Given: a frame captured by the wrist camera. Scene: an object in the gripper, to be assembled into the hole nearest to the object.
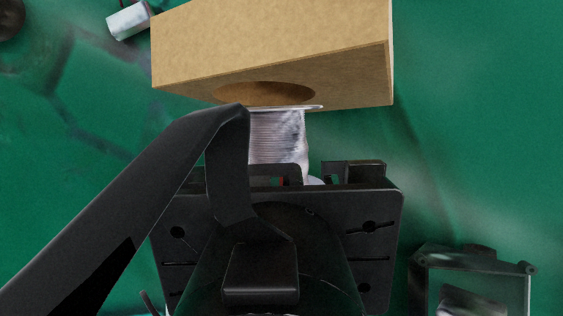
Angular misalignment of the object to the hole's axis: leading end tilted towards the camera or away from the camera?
Towards
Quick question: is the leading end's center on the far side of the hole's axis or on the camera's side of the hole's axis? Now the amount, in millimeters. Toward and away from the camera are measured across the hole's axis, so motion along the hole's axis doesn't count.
Unclear from this view: somewhere between 9.0 mm to the camera's side and 3.0 mm to the far side. A closer look or another angle would help.
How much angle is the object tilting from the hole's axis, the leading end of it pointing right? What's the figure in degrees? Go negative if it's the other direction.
-2.0
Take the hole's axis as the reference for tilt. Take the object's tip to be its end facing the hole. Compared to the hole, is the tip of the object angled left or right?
Left.
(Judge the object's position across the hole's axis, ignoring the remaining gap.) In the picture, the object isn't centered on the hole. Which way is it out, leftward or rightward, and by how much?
Rightward, 5.4 mm
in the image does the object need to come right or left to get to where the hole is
left
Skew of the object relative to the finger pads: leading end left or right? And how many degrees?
0.8 degrees right
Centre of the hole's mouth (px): x=264, y=96
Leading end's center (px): x=272, y=106
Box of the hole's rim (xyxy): [211, 81, 315, 105]
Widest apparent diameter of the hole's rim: 103 px
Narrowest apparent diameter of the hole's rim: 25 px
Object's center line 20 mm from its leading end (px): x=273, y=136
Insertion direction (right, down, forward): [-0.01, -1.00, -0.03]
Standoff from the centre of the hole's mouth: 6.8 mm
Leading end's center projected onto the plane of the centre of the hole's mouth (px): x=272, y=96
